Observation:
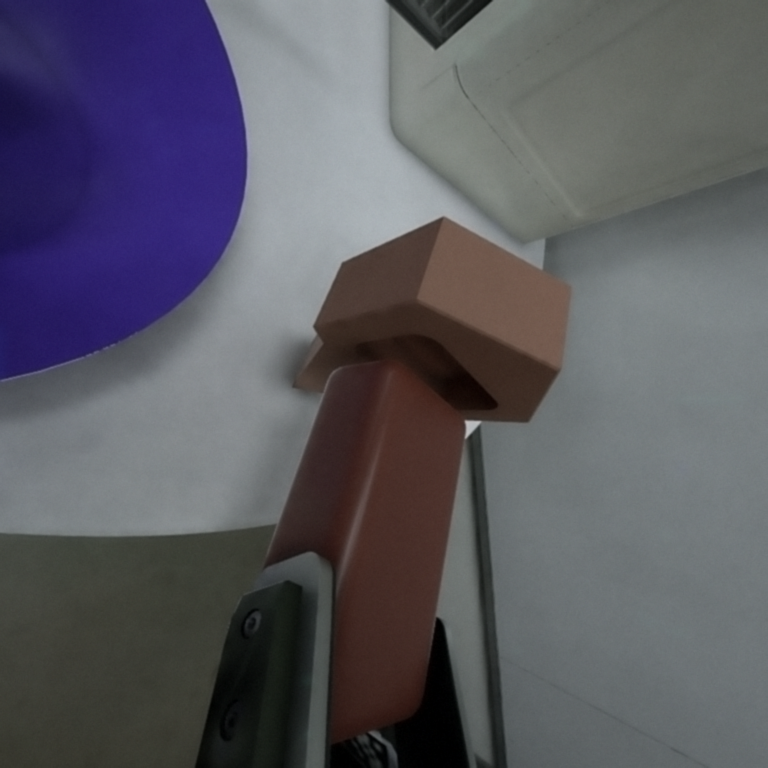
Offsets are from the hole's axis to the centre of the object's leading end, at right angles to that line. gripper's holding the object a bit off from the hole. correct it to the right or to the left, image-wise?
to the right

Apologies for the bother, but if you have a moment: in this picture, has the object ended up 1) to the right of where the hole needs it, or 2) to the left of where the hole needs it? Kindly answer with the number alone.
2

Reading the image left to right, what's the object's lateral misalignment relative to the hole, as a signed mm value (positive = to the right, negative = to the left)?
-7.8 mm

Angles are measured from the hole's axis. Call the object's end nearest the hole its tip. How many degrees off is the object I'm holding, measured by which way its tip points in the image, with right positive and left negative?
-3°

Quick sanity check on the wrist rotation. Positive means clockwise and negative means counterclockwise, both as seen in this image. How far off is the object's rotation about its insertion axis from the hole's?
2°

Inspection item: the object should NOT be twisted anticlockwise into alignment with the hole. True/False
False

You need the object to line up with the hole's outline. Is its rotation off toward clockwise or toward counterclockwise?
It's off toward clockwise.

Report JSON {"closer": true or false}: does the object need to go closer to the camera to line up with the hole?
{"closer": false}
